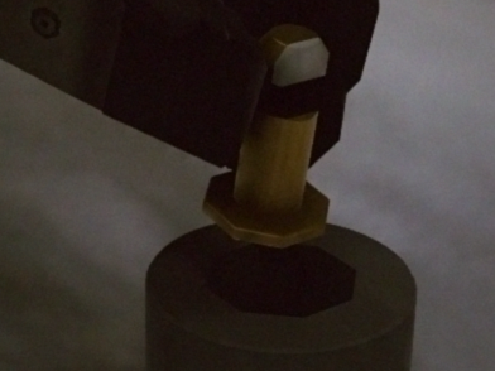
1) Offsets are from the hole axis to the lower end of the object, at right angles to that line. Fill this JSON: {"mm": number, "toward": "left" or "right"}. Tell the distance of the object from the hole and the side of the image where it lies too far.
{"mm": 2.7, "toward": "left"}
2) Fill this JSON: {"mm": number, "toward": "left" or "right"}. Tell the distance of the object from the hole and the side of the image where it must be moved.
{"mm": 2.7, "toward": "right"}
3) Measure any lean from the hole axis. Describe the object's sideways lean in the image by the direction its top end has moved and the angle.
Right, 6.3°
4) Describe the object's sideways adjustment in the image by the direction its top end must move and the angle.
Left, 6.3°
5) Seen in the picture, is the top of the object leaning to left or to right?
right
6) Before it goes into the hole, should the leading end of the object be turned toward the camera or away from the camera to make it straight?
toward
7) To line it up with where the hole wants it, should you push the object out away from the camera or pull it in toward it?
Push out
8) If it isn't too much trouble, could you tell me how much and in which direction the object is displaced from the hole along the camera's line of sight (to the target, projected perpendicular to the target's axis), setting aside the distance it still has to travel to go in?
4.2 mm toward the camera
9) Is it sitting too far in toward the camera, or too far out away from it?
Too far in toward the camera
